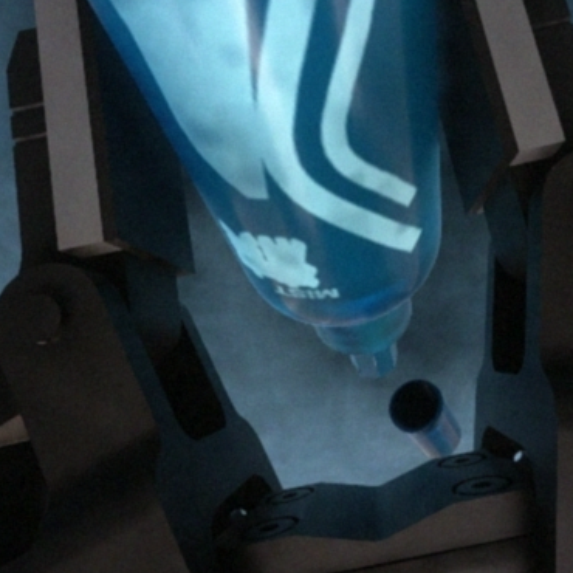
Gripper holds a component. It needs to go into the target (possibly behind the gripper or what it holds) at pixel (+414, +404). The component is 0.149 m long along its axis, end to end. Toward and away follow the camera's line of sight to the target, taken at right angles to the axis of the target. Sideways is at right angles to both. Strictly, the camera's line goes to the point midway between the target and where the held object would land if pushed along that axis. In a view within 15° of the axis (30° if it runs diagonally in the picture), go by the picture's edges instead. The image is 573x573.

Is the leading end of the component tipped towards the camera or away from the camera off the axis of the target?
away
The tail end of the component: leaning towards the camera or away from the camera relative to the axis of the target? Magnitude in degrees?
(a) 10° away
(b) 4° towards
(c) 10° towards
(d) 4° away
c
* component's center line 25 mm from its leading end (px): [361, 310]
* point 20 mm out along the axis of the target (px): [392, 374]
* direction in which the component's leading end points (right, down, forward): [0.17, 0.60, 0.78]
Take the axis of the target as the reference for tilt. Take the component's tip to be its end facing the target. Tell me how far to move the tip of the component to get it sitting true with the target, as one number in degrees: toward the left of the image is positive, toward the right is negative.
-11°
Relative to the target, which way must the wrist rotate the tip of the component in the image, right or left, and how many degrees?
Right, 11 degrees
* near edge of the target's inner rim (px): [428, 422]
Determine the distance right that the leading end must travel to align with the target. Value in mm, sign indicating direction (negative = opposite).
+1.1
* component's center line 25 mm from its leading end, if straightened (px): [338, 310]
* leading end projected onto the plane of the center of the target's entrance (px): [398, 388]
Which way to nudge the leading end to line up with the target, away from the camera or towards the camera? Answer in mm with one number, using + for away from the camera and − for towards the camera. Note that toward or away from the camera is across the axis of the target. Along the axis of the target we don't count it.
-8.1
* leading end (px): [375, 357]
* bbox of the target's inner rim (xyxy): [392, 382, 438, 427]
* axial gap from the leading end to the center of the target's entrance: 20.4 mm
